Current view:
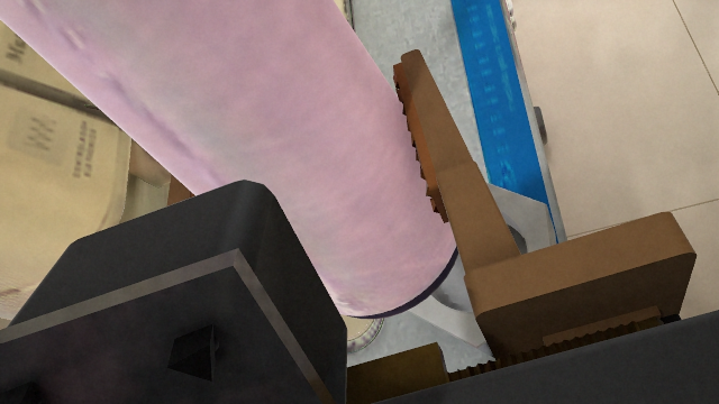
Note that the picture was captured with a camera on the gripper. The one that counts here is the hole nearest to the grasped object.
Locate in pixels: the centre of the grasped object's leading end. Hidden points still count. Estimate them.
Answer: (380, 238)
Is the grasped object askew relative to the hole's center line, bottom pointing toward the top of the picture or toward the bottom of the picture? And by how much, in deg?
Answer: down, 9.5 degrees
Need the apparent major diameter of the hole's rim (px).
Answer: 111 px
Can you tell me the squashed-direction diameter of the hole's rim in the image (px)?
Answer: 106 px
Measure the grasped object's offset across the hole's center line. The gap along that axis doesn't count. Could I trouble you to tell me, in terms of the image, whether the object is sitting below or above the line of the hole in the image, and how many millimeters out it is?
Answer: Below, 23 mm
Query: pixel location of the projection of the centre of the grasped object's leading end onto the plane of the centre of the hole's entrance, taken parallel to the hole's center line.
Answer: (468, 307)
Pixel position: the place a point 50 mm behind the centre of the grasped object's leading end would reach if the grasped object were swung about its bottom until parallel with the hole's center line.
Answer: (292, 168)
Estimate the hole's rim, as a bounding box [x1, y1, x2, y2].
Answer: [417, 204, 527, 311]
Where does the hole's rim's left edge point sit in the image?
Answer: (417, 261)
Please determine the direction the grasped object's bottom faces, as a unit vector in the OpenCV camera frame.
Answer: [0.40, 0.48, 0.78]
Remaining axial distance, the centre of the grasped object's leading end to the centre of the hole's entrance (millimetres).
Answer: 110 mm
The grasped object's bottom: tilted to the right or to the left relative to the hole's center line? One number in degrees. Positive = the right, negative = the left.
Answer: 1.2
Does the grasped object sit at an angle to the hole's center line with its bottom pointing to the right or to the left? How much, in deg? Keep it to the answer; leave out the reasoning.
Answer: right, 1.2 degrees
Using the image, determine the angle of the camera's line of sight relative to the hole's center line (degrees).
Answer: 19.1 degrees
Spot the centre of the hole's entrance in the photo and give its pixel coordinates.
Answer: (470, 256)
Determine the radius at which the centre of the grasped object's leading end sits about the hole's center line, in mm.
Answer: 24 mm
